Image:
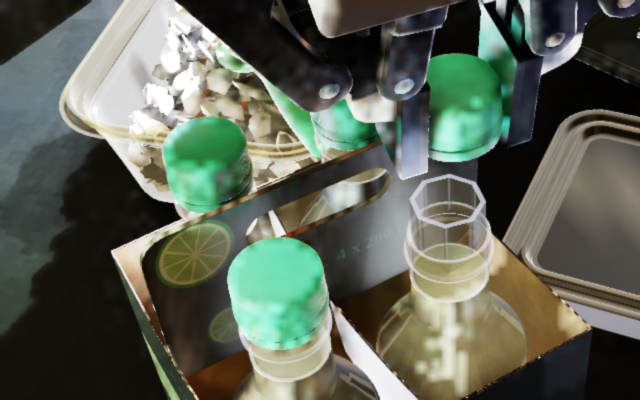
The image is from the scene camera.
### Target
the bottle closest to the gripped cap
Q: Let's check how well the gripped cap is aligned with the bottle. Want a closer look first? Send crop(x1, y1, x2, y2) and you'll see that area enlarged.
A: crop(320, 50, 550, 280)
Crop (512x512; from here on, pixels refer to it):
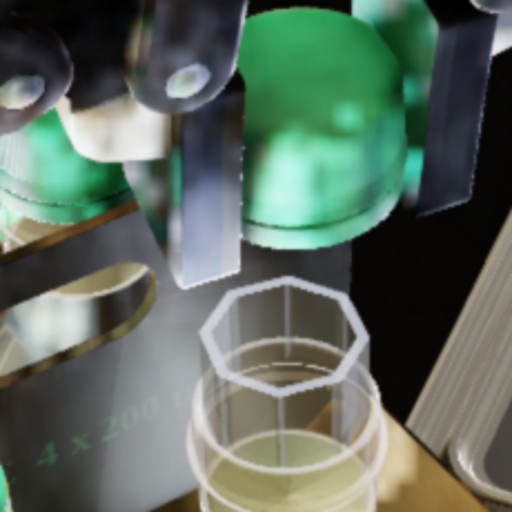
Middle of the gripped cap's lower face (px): (301, 180)
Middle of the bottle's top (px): (283, 334)
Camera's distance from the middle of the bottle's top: 29.9 cm
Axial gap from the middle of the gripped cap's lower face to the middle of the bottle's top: 13.8 mm
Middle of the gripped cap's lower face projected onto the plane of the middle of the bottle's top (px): (302, 262)
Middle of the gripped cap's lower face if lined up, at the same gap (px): (281, 253)
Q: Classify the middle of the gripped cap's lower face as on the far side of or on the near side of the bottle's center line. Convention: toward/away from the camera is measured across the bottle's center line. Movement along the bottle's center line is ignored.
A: Far side
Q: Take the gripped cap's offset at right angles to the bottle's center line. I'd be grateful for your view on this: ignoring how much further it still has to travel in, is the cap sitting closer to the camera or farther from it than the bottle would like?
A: farther
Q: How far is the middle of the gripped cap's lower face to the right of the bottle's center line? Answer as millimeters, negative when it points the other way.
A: 2.5
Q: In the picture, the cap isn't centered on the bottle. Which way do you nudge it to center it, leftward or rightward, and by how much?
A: Leftward, 2.5 mm
